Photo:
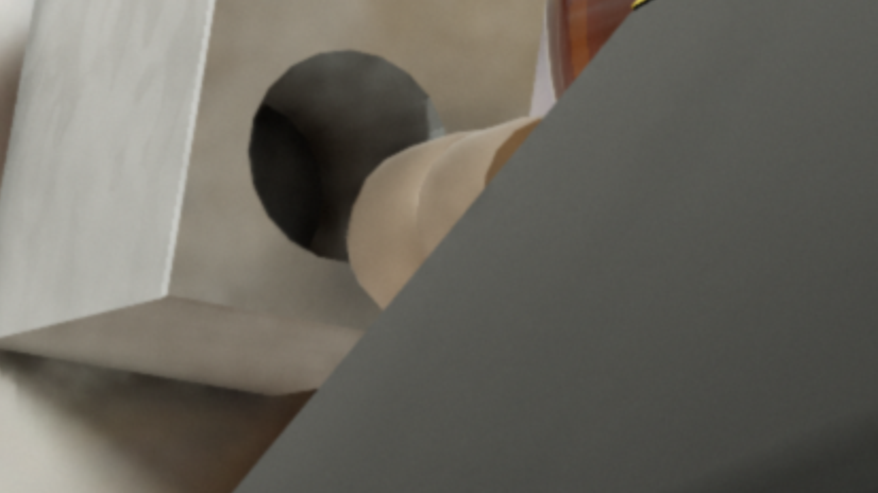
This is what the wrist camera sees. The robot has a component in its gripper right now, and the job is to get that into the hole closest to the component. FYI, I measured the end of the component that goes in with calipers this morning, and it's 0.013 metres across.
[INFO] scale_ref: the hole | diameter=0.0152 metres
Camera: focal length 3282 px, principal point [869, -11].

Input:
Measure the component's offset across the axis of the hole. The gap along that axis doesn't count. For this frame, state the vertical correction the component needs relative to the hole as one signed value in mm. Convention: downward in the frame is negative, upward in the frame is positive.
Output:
+7 mm
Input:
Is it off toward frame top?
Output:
No
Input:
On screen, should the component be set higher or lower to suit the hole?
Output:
higher
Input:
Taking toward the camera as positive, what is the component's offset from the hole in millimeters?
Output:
-2 mm
